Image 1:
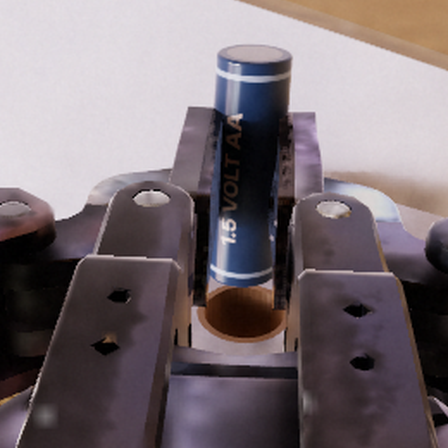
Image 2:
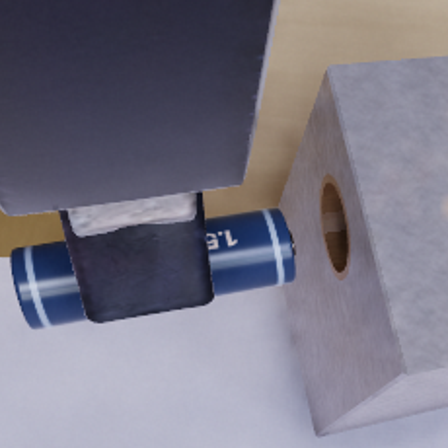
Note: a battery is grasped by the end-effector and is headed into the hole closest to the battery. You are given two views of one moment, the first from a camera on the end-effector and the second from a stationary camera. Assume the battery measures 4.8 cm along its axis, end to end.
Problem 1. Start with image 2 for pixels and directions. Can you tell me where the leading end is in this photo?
[292, 245]
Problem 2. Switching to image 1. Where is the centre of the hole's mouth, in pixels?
[244, 311]
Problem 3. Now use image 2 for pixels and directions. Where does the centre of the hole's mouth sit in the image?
[334, 228]
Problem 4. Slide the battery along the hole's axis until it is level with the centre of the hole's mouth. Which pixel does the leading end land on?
[334, 238]
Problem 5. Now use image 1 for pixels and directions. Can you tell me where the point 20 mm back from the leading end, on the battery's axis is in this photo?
[244, 188]
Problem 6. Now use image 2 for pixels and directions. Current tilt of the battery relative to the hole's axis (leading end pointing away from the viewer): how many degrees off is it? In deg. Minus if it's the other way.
-4
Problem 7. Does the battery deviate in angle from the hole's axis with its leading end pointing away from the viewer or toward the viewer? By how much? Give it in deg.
4° toward
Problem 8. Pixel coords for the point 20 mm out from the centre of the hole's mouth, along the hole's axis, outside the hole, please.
[229, 243]
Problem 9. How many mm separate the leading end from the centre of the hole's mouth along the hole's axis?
8.3 mm
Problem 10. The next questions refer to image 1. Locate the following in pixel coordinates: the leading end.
[240, 274]
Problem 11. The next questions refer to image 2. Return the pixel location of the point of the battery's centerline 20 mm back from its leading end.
[185, 264]
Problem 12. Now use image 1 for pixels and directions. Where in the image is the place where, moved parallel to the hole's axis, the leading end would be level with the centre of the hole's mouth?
[240, 306]
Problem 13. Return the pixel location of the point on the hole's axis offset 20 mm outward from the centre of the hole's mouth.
[245, 232]
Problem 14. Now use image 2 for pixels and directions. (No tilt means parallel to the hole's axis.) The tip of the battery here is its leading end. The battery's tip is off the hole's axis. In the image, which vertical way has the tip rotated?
Up
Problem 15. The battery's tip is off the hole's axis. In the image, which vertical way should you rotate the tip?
Down
